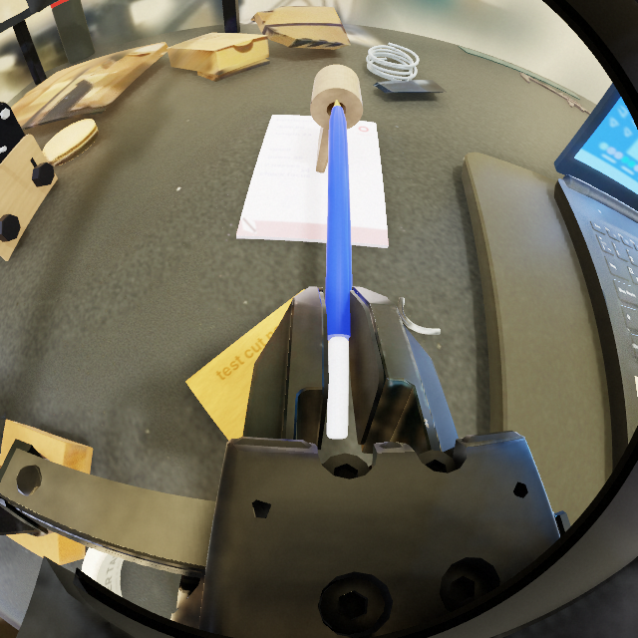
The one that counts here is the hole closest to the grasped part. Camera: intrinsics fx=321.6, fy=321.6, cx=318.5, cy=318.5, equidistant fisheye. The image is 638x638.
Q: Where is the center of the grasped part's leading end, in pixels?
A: [336, 100]
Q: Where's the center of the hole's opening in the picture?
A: [336, 110]
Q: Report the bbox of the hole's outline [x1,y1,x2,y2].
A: [326, 101, 346, 118]
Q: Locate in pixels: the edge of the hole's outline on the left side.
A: [326, 110]
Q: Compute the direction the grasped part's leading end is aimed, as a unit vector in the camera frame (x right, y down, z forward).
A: [0.03, -0.94, 0.34]
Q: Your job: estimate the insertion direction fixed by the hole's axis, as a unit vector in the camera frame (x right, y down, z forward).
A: [0.04, -0.90, 0.44]
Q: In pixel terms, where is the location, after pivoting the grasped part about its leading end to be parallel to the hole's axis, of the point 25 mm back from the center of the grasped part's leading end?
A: [336, 120]
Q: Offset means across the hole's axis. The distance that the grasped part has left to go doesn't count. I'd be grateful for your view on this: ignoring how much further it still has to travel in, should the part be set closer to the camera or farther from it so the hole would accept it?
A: farther
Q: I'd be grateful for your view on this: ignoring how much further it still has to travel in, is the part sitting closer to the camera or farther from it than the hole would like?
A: closer
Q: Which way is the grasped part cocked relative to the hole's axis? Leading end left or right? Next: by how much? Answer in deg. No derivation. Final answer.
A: 1 degree left
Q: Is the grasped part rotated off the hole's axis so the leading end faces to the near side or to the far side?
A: Near side
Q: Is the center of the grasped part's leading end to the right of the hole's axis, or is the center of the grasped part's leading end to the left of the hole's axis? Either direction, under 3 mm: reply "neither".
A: neither
